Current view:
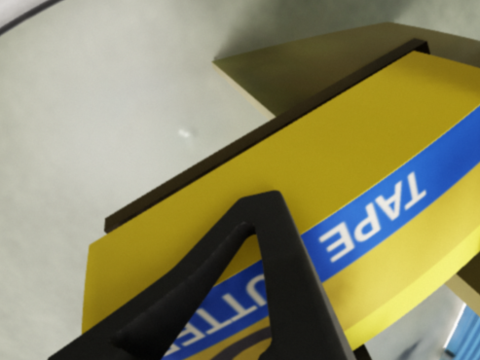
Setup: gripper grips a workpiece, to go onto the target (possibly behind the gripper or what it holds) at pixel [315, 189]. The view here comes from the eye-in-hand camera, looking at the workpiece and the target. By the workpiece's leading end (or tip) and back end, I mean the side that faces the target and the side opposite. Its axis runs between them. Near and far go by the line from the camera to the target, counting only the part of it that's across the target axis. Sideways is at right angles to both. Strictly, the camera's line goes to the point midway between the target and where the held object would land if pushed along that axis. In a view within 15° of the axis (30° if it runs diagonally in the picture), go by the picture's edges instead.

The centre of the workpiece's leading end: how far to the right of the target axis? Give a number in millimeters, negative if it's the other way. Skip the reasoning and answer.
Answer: -14.4
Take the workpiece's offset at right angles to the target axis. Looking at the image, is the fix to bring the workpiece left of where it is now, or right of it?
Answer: The fix is to bring it right.
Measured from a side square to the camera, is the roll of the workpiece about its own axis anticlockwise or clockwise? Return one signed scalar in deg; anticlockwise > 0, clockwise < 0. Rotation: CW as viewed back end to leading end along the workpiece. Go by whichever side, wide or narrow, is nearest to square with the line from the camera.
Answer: -7
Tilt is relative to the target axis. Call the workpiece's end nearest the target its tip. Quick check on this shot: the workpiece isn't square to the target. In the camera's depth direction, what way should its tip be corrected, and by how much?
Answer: Toward the camera, 2°
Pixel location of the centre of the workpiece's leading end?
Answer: (295, 212)
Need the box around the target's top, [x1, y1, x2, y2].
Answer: [104, 36, 450, 318]
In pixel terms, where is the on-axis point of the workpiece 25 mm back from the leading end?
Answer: (320, 243)
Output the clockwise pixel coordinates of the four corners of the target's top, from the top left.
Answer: (104, 230), (434, 36), (450, 153), (199, 318)
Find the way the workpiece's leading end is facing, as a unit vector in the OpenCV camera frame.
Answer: [-0.37, -0.35, 0.86]
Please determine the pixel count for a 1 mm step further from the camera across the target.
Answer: 1.4
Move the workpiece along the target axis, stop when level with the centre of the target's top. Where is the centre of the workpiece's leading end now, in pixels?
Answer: (287, 200)
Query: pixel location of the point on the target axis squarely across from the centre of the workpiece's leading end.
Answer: (325, 199)
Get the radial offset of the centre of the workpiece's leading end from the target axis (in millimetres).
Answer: 15.8
